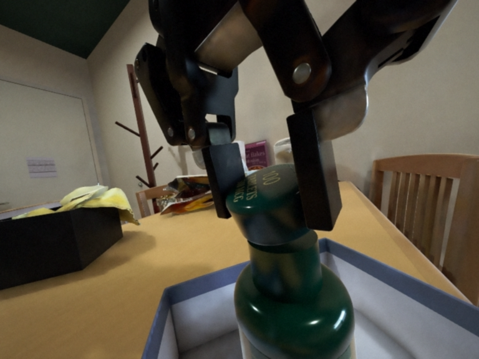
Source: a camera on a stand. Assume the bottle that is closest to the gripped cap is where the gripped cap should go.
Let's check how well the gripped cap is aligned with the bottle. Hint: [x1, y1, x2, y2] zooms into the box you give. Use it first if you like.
[250, 180, 370, 300]
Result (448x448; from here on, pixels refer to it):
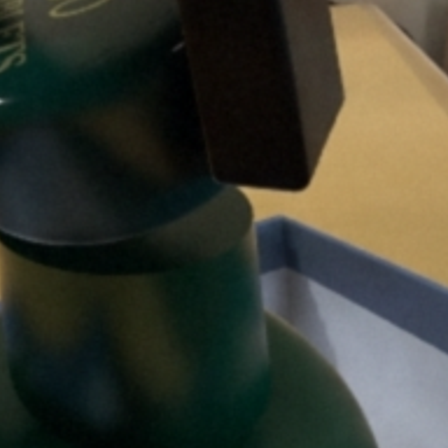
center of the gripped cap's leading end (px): (101, 123)
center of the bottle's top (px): (112, 204)
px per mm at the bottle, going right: 8.3
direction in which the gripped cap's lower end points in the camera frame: [0.40, 0.85, 0.34]
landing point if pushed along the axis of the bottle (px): (109, 188)
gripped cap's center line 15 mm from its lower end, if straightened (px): (87, 9)
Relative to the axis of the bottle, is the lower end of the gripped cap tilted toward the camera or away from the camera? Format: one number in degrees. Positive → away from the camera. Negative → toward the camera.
+20
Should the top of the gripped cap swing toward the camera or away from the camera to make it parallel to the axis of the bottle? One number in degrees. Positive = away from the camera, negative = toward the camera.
+20
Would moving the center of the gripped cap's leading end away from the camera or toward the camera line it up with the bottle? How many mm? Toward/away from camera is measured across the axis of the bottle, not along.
toward, 4.6 mm
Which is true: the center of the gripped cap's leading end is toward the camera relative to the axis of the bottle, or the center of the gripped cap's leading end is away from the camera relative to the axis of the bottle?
away
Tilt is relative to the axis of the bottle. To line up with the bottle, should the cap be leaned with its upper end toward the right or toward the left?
Its upper end should be leaned toward the right.
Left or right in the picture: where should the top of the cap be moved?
Right
